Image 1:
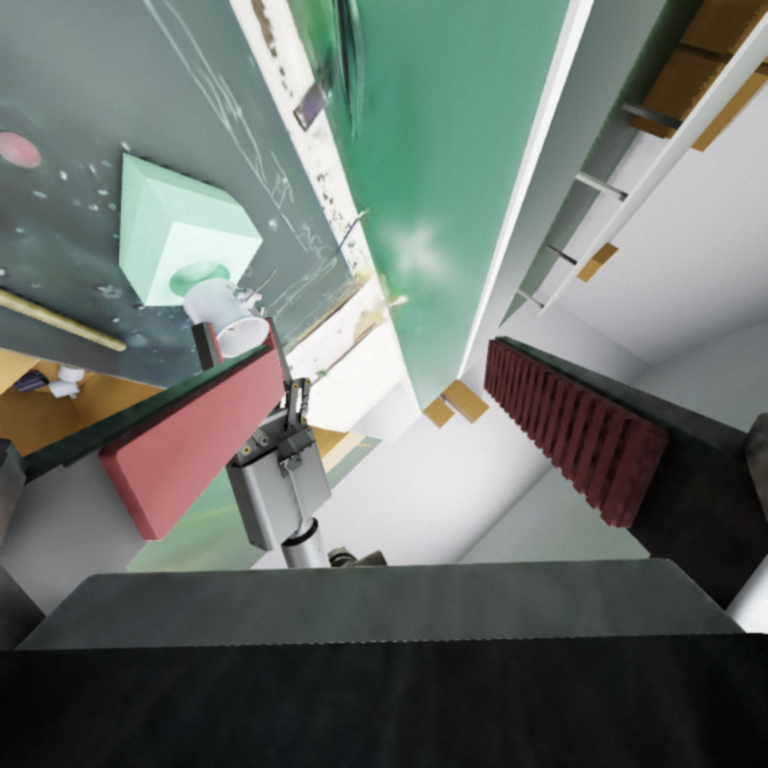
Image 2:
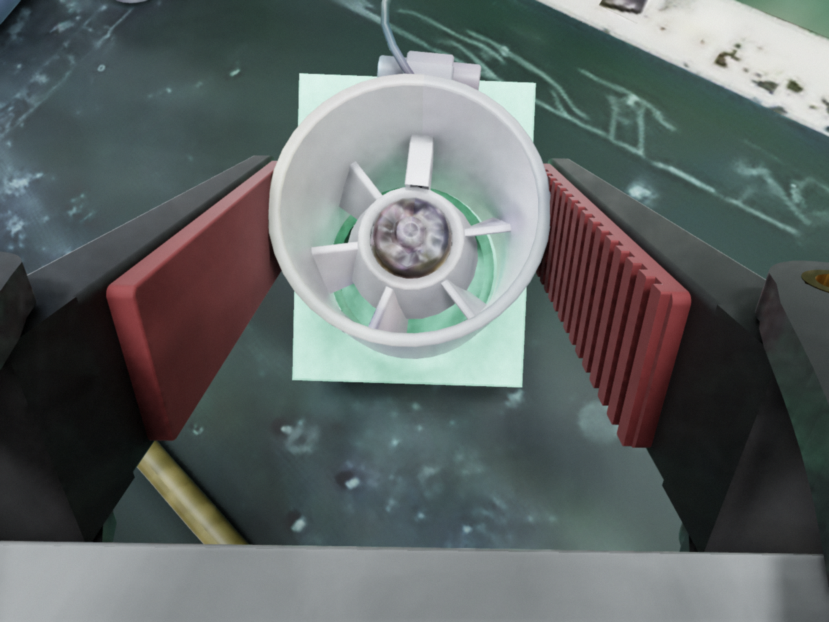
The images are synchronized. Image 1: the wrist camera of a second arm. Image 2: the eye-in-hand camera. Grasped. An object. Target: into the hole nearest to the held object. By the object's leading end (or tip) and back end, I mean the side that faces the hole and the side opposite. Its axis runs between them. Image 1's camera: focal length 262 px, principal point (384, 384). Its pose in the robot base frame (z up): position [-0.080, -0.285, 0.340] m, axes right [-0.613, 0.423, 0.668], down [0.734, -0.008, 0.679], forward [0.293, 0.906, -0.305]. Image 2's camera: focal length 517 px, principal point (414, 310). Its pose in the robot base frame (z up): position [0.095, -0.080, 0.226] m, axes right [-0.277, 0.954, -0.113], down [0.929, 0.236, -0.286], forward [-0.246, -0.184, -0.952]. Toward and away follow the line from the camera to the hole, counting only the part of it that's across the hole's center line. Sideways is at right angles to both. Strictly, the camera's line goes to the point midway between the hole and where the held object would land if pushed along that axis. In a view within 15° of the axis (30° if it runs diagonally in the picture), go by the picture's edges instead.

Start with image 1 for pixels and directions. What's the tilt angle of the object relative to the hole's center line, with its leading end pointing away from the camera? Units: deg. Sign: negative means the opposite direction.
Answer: 10
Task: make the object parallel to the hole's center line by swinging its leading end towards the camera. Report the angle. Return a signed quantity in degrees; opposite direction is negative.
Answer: 10
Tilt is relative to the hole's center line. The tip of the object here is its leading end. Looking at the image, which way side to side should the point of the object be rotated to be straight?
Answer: Right
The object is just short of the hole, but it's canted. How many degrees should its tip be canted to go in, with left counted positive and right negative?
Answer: -5°
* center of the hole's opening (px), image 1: (201, 281)
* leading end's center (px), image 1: (213, 300)
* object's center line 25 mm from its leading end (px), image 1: (226, 317)
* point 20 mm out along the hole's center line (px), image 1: (211, 297)
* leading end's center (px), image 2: (413, 267)
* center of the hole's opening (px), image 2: (412, 268)
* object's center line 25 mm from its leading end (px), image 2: (411, 244)
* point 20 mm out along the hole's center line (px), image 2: (412, 266)
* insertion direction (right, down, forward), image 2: [-0.01, -0.05, 1.00]
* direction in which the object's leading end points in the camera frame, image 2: [0.01, 0.14, 0.99]
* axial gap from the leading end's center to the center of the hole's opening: 23 mm
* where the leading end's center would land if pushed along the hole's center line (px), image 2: (412, 269)
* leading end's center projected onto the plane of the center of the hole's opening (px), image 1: (201, 281)
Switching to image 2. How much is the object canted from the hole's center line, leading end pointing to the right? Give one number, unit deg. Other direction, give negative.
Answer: 1
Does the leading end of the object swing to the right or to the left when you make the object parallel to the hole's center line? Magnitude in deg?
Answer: left, 1°
